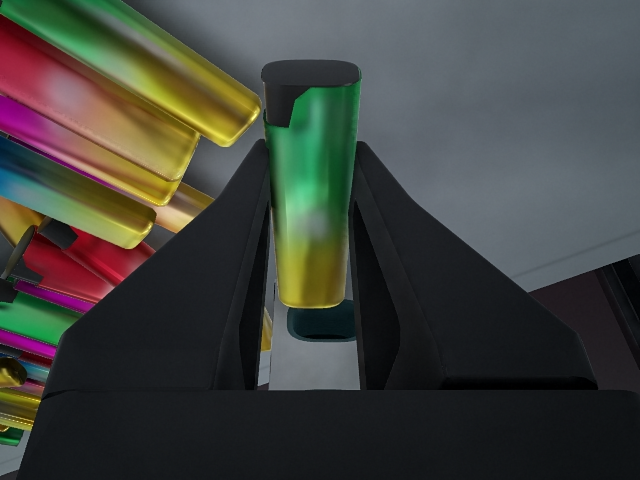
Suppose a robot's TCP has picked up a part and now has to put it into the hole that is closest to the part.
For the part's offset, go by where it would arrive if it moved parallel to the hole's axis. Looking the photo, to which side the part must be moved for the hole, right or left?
Right
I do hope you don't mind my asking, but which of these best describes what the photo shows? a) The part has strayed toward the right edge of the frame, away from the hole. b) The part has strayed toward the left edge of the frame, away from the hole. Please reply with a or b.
b
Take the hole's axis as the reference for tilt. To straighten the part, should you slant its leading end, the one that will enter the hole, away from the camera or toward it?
away
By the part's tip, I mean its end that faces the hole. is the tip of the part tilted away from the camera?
no
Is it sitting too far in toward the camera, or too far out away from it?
Too far out away from it
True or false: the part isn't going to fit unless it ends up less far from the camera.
True
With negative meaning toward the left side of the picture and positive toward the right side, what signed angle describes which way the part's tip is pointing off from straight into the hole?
+2°
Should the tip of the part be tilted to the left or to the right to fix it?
The tip should be tilted to the left.
